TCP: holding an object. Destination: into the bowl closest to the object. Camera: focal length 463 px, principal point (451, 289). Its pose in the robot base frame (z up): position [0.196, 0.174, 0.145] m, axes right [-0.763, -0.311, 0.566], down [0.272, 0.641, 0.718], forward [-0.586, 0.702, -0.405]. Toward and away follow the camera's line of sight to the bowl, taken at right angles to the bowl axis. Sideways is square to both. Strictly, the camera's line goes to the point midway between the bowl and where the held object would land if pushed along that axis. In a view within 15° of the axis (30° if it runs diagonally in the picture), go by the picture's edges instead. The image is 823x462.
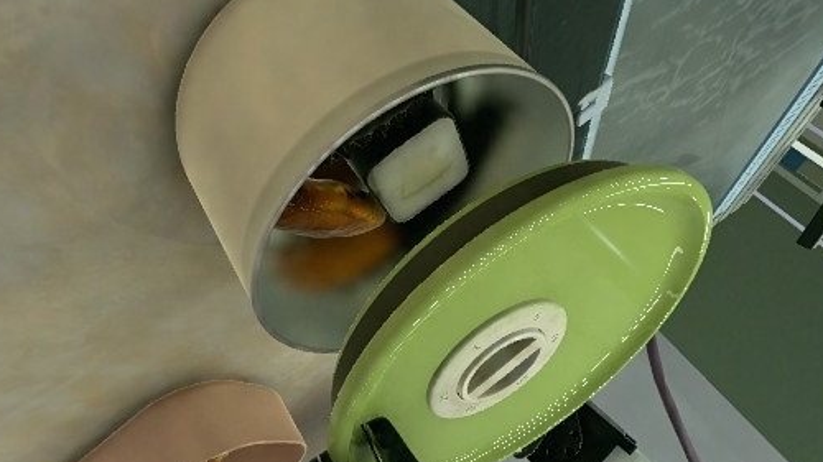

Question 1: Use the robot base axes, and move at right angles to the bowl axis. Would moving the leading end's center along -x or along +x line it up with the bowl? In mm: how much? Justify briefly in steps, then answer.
Move right ≈ -1.3 mm, along [-0.74, -0.67, 0.00]
Move farther from the camera ≈ -0.4 mm, along [-0.67, 0.74, 0.00]
x: -1.3 × -0.74 + -0.4 × -0.67 = 1.2 mm
=> 1.2 mm +x
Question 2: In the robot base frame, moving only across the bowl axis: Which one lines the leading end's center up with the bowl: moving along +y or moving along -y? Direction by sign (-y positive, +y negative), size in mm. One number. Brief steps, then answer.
Move right ≈ -1.3 mm, along [-0.74, -0.67, 0.00]
Move farther from the camera ≈ -0.4 mm, along [-0.67, 0.74, 0.00]
y: -1.3 × -0.67 + -0.4 × 0.74 = 0.6 mm
=> -0.6
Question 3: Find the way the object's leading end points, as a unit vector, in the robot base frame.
[-0.12, 0.14, -0.98]
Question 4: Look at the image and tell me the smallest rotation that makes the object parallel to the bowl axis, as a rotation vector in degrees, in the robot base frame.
[-8, -7, 0]
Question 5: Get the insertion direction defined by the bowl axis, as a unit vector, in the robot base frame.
[0.00, 0.00, -1.00]
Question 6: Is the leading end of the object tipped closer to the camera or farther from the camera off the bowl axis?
Farther
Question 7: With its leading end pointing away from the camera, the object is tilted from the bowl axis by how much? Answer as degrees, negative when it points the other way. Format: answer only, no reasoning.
10
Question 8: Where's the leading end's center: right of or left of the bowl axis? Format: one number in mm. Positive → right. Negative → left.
1.3
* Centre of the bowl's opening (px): (431, 238)
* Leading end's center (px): (507, 325)
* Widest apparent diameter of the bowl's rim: 365 px
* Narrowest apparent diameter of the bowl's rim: 197 px
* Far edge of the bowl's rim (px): (472, 289)
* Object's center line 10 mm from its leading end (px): (528, 351)
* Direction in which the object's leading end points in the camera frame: [-0.51, -0.65, 0.56]
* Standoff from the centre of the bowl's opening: 38.5 mm
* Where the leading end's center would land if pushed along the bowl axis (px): (434, 236)
